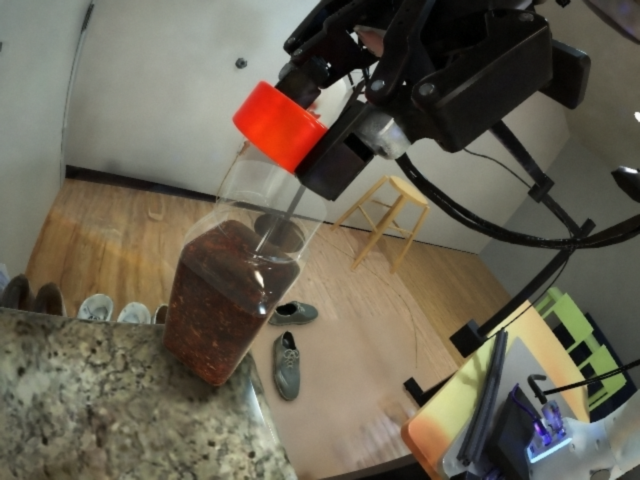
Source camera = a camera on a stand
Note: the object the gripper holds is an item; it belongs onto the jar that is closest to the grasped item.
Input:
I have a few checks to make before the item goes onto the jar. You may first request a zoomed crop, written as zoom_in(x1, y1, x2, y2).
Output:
zoom_in(160, 60, 390, 290)
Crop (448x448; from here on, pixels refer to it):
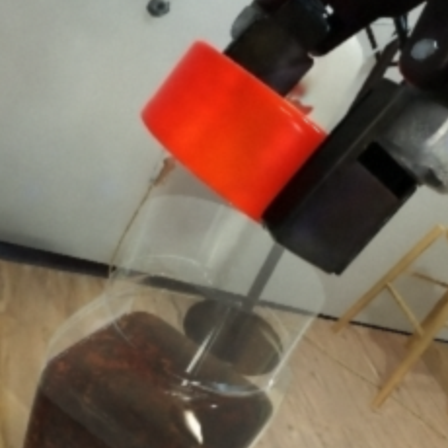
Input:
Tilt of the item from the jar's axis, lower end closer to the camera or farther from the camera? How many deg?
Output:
closer, 9°
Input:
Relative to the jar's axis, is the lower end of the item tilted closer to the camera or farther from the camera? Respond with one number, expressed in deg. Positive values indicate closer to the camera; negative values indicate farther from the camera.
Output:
9
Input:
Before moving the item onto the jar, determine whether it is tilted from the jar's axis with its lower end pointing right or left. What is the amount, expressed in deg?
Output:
left, 10°
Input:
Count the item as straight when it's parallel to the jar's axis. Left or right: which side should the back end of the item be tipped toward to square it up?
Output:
Left
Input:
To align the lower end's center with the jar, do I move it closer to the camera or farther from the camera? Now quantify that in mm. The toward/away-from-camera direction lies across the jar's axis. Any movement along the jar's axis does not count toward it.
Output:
closer, 6 mm
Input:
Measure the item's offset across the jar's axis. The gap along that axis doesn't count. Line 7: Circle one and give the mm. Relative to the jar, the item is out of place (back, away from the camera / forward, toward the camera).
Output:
Back, away from the camera, 6 mm
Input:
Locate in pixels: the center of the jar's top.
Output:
(235, 250)
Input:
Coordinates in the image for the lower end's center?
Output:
(235, 180)
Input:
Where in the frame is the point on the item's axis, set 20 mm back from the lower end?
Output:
(287, 114)
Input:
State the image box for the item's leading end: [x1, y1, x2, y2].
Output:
[138, 112, 325, 256]
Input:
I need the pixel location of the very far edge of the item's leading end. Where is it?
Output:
(243, 165)
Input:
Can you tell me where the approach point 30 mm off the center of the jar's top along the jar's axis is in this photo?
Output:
(294, 142)
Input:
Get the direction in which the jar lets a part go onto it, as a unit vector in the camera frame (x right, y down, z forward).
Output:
[-0.48, 0.72, 0.49]
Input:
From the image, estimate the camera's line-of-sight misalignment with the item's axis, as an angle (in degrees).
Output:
81°
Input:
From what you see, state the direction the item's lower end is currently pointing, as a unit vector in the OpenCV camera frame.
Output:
[-0.63, 0.71, 0.31]
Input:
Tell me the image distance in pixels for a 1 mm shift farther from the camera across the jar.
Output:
1.7
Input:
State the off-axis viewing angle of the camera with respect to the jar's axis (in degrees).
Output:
65°
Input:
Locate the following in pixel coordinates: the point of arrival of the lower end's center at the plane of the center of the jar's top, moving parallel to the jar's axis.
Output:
(211, 227)
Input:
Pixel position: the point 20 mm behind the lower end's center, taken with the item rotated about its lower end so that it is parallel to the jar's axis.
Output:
(274, 107)
